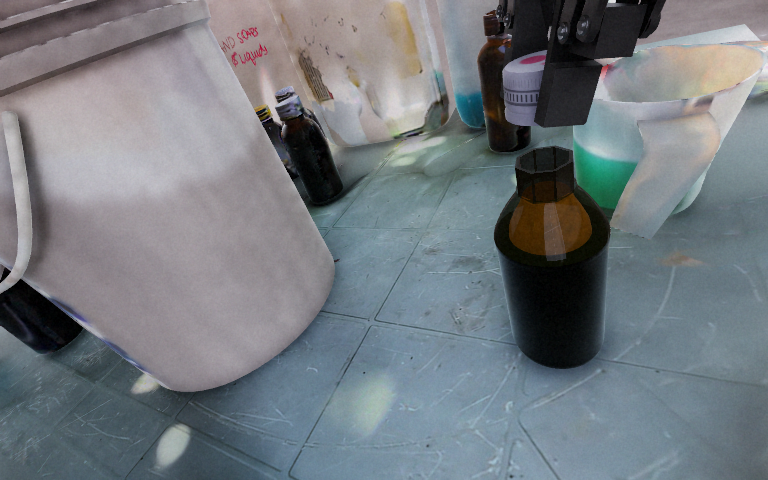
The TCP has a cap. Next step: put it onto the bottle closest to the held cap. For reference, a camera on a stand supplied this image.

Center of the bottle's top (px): (543, 158)
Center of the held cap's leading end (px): (544, 110)
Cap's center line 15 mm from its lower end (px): (543, 69)
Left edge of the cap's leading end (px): (505, 116)
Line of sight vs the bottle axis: 62.0°
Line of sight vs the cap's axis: 69.8°
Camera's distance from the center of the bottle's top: 17.2 cm
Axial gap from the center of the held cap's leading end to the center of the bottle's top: 20 mm
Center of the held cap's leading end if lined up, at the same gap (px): (540, 111)
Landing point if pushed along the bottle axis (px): (548, 157)
